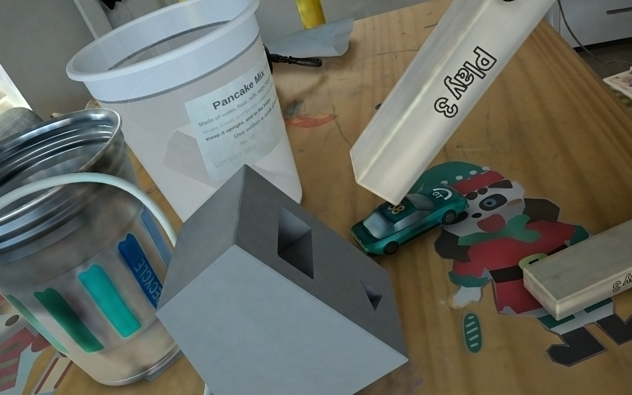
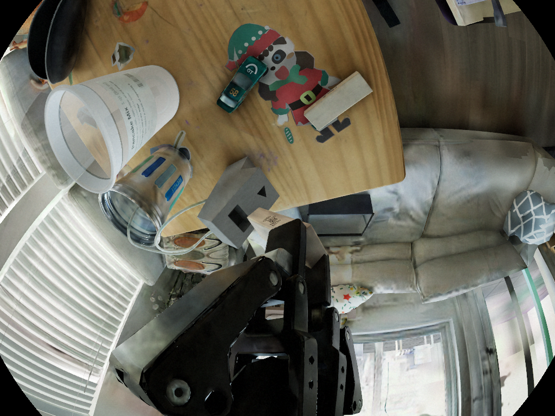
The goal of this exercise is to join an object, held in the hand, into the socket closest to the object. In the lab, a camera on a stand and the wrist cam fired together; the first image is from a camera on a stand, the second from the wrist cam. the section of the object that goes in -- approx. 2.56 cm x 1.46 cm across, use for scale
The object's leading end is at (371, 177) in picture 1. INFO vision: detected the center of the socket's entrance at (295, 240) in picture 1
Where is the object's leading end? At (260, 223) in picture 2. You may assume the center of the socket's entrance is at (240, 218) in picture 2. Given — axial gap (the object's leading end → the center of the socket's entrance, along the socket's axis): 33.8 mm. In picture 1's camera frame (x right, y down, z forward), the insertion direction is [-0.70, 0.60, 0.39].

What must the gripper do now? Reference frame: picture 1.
Tilt the object's back end 14° toward the bottom of the picture, pivoting on its leading end. Roll it 7° counterclockwise, as seen from its back end. Then slide it straight in.
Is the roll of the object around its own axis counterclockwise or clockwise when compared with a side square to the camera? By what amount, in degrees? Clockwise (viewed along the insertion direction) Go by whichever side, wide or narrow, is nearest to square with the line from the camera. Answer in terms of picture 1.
19° counterclockwise
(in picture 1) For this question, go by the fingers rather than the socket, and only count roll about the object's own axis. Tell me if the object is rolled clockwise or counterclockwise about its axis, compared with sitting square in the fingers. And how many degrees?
8° clockwise
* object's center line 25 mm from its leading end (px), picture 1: (420, 110)
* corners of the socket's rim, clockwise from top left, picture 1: (279, 203), (311, 227), (313, 280), (277, 255)
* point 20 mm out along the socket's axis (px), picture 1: (339, 204)
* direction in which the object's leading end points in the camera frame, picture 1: [-0.53, 0.77, 0.36]
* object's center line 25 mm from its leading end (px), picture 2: (273, 229)
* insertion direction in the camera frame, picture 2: [-0.66, -0.08, 0.75]
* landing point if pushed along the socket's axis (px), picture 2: (240, 218)
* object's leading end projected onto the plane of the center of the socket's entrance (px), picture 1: (295, 239)
